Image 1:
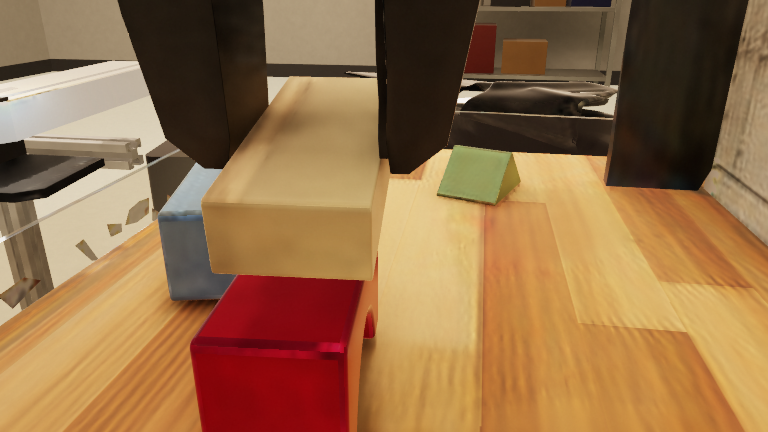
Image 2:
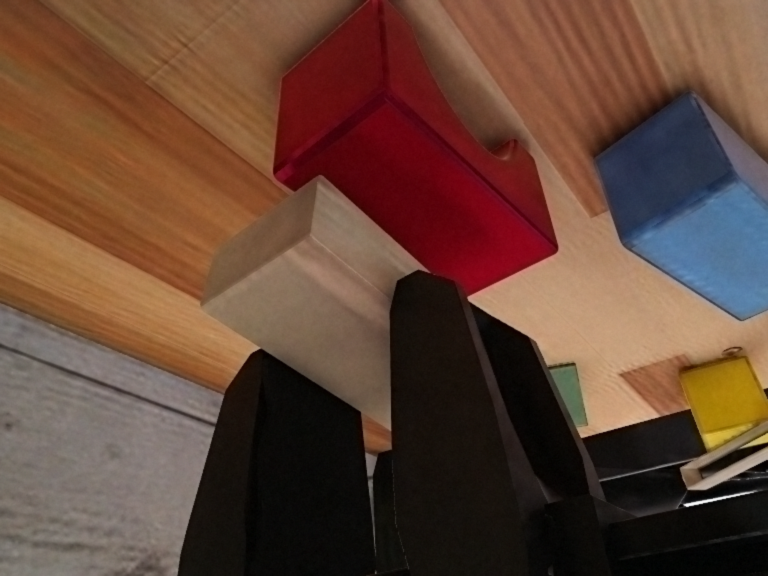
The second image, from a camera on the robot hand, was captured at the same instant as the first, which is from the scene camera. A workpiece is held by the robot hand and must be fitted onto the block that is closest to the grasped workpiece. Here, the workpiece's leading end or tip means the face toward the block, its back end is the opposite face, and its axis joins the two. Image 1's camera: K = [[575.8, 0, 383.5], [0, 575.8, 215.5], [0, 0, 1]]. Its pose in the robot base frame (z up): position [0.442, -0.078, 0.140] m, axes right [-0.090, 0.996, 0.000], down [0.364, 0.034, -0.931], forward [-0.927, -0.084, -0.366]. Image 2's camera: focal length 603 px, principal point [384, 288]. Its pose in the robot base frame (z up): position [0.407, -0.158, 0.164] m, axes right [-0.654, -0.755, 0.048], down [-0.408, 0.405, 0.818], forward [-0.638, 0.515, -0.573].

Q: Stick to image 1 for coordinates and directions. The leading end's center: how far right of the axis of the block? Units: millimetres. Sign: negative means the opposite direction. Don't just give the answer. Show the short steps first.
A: Leading end at [324, 187], block at [301, 269]
Gap along the axis ≈ 21.7 mm
Pushed straight on, it lands at [328, 284]
Its miss has a component of 25.6 px right
Scale that way ≈ 4.61 px/mm
Offset = 25.6 / 4.61 = 5.6 mm
So: 5.6
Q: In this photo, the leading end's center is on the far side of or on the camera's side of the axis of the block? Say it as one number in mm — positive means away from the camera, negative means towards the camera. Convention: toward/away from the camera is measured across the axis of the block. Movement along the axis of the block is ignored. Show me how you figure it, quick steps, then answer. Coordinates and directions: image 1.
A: Image 1: leading end at [324, 187], block at [301, 269]
Image 2: leading end at [387, 310], block at [429, 220]
Let g be the gap along the axis, d the offset away from image 1's camera, and s the offset to the right in image 1
s ≈ 5.6 mm
In image 1 it looks 15.8 mm out along the axis: 0.9 g + 0.45 d - 0.01 s = 15.8
In image 2 it looks -9.6 mm across the axis (right is positive): 0.71 d - 0.7 s = -9.6
Solving: g = 21.6 mm, d = -8.0 mm
So: -8.0
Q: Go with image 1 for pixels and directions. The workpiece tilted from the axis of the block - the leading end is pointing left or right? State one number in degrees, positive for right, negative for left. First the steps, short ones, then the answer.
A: Leading end at [324, 187]
10 mm back along its center line: [321, 141]
If it were straight, that would be at [322, 138]
The difference has a component of 1.5 px left
At about 5.25 px/mm, that's 1.5 / 5.25 = 0.3 mm
Its back end leans asin(0.3 / 10) = 2° that way, so its leading end points right
So: 2
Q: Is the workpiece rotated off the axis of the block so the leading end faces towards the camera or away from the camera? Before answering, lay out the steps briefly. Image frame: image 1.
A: Leading end at [324, 187]
10 mm back along its center line: [321, 141]
If it were straight, that would be at [322, 138]
The difference has a component of 2.1 px towards the camera
At about 1.27 px/mm, that's 2.1 / 1.27 = 1.7 mm
Its back end leans asin(1.7 / 10) = 10° that way, so its leading end points away from the camera
So: Away
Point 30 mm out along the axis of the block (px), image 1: [294, 138]
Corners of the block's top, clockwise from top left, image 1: [273, 217], [379, 220], [347, 350], [184, 342]
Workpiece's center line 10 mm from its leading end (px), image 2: [383, 354]
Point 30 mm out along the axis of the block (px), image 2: [445, 348]
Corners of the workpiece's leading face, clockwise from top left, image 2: [215, 246], [319, 171], [533, 364], [432, 402]
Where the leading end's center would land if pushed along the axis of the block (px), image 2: [382, 221]
